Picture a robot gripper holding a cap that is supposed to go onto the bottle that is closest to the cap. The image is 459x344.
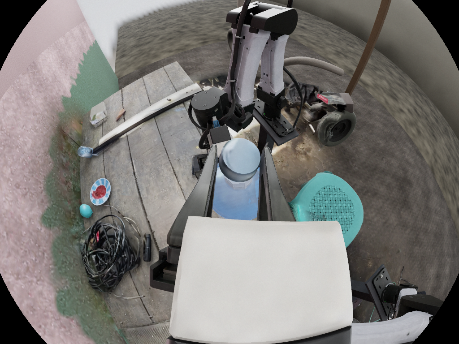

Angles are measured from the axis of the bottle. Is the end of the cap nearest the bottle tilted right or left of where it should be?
left

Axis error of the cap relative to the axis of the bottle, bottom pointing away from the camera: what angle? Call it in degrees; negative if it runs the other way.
+10

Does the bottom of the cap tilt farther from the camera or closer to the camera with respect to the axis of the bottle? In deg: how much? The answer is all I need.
10 deg farther

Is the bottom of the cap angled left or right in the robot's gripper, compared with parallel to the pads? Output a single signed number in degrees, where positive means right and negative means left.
-7

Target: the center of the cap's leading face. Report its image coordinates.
[238, 163]

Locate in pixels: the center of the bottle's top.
[238, 170]

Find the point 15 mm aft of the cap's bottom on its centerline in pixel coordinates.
[241, 157]

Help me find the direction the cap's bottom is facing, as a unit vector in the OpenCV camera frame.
[-0.14, 0.26, 0.96]

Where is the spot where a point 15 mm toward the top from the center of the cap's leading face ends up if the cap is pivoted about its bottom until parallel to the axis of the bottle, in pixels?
[237, 154]

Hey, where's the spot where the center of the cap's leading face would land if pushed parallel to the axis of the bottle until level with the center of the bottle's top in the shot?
[238, 169]
